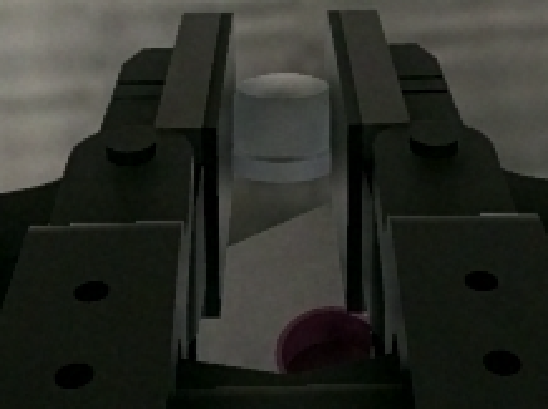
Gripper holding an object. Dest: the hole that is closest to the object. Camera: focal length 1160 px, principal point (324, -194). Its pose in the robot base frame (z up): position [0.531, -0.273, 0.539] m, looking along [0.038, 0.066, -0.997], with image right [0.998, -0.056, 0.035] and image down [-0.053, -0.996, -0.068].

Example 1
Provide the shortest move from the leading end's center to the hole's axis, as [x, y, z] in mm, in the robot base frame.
[6.7, 0.8, -1.9]

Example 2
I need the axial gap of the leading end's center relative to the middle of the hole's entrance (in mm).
38.6

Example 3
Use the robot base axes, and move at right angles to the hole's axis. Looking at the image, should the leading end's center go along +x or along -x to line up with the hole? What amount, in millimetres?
6.7 mm +x

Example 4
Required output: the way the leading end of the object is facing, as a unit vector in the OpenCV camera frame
[0.00, 1.00, 0.04]

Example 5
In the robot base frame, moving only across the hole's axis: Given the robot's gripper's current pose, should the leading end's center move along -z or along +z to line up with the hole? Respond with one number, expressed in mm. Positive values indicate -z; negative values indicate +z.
1.9

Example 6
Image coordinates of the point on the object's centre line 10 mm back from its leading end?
(282, 89)

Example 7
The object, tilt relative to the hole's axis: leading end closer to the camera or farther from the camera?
closer

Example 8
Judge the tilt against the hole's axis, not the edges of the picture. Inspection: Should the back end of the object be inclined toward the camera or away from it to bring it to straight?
The back end should be inclined 23° toward the camera.

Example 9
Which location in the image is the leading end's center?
(283, 164)

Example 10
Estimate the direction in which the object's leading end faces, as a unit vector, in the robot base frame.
[-0.05, -0.99, -0.10]

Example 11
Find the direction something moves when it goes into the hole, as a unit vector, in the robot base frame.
[-0.03, -0.87, -0.49]

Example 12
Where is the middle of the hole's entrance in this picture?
(332, 352)

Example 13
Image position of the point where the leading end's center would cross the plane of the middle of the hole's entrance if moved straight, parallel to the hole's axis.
(287, 366)

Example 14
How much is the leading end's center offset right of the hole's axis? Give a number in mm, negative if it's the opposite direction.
-6.6

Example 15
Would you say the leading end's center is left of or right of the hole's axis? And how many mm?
6.6 mm left

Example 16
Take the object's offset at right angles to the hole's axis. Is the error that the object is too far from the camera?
No

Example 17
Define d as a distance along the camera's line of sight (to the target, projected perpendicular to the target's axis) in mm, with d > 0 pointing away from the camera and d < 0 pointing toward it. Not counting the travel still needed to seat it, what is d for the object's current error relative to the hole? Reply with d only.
-2.3

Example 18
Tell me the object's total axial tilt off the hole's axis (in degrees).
23
